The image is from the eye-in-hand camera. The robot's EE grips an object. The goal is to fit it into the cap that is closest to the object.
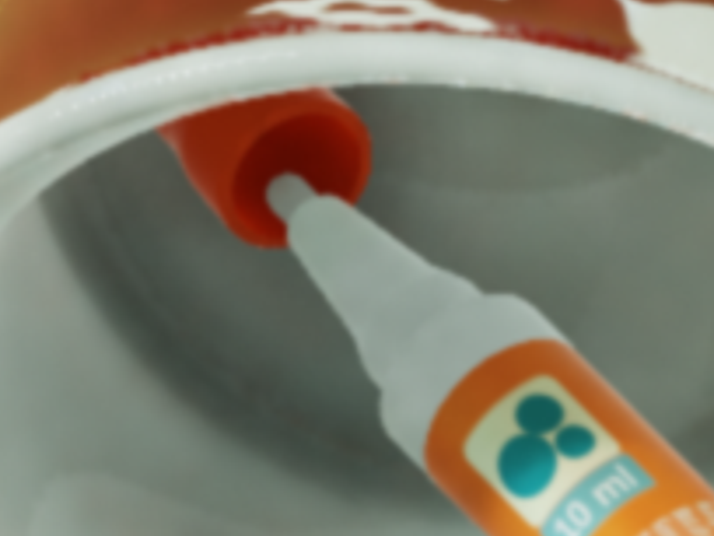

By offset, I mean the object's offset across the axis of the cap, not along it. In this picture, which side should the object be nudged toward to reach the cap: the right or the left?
It should be nudged toward the right.
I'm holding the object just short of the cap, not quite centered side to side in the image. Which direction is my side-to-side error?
Leftward.
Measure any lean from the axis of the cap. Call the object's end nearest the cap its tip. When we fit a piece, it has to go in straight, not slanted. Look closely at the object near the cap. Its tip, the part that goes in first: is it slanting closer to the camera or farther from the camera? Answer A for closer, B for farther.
B
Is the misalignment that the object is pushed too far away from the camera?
No
